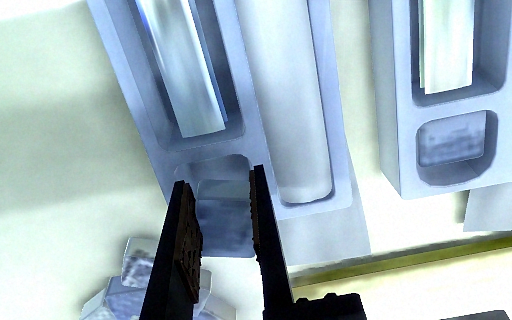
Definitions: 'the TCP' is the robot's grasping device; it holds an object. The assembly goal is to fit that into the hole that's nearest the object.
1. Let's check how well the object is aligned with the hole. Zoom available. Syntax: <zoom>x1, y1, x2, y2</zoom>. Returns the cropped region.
<zoom>140, 110, 330, 300</zoom>
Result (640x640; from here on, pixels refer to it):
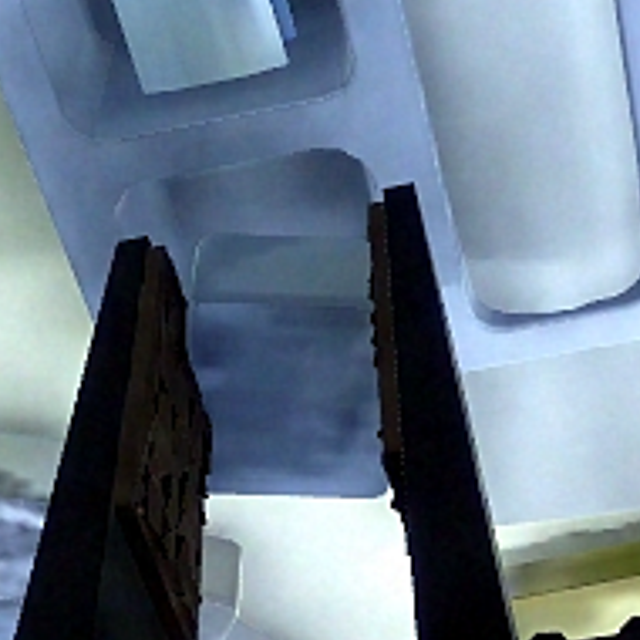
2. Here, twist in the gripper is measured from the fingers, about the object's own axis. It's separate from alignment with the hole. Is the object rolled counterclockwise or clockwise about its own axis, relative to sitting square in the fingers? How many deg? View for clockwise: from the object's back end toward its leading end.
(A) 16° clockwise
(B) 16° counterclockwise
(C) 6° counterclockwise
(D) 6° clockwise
A
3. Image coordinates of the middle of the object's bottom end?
(297, 327)
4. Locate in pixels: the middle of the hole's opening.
(262, 269)
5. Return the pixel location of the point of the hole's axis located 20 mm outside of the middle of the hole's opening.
(257, 357)
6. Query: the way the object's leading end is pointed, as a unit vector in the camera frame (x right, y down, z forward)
[-0.03, -0.49, 0.87]
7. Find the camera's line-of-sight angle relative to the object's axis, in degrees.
36°
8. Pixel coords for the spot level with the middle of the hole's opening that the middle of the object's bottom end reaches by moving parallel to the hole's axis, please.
(298, 268)
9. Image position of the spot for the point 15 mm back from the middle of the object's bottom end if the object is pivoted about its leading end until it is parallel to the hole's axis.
(295, 400)
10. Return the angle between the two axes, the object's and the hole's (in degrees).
3°
